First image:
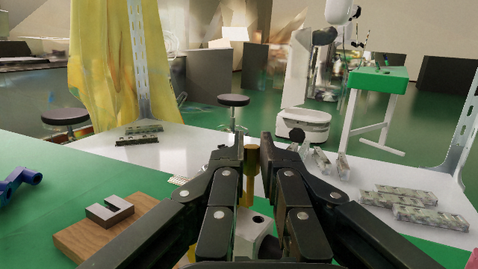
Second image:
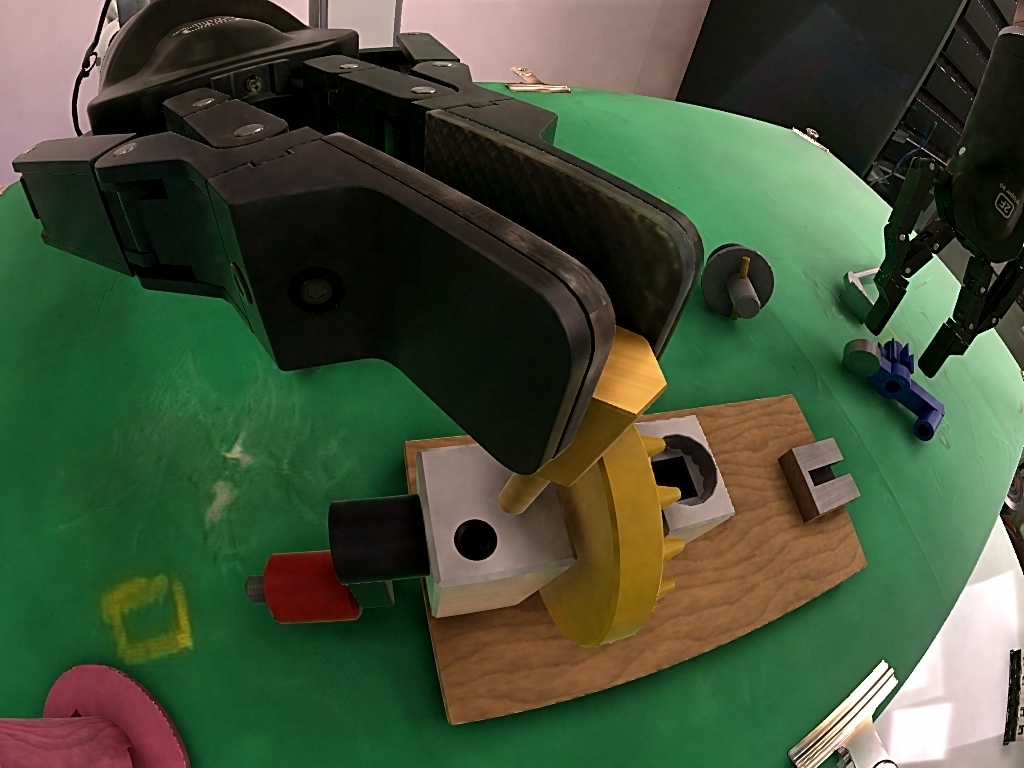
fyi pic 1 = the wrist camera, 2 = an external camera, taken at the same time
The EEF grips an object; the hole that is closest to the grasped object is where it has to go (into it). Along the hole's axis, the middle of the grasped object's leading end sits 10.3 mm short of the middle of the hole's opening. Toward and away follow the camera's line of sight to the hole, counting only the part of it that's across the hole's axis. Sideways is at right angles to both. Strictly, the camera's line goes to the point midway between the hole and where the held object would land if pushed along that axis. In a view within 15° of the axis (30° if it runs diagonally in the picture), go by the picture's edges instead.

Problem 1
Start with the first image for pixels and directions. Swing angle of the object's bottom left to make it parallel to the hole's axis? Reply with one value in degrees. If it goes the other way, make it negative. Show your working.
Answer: Bottom at (249, 205)
30 mm back along its center line: (251, 162)
If it were straight, that would be at (252, 164)
The difference has a component of 1.4 px left
At about 1.6 px/mm, that's 1.4 / 1.6 = 0.9 mm
Its top leans asin(0.9 / 30) = 2° that way, so its bottom points right
So: 2

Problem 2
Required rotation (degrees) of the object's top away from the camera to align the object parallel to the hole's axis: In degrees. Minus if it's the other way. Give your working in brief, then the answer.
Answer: Bottom at (249, 205)
30 mm back along its center line: (251, 162)
If it were straight, that would be at (252, 164)
The difference has a component of 1.3 px away from the camera
At about 0.68 px/mm, that's 1.3 / 0.68 = 1.9 mm
Its top leans asin(1.9 / 30) = 4° that way, so its bottom points toward the camera
So: -4

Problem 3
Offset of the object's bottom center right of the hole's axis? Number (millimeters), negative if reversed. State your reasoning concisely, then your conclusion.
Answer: Bottom at (249, 205), hole at (258, 219)
Gap along the axis ≈ 10.3 mm
Pushed straight in, it lands at (248, 218)
Its miss has a component of 9.7 px left
Scale that way ≈ 1.49 px/mm
Offset = 9.7 / 1.49 = 6.5 mm
So: -6.5
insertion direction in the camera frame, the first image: [-0.05, 0.94, 0.33]
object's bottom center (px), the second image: (512, 501)
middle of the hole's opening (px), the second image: (475, 539)
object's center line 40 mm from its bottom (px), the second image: (611, 368)
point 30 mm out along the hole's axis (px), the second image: (499, 477)
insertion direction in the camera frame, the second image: [-0.17, 0.56, 0.81]
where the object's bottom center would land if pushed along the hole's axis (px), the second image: (502, 520)

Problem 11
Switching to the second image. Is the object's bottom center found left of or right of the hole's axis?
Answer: right

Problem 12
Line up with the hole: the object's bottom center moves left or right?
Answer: left
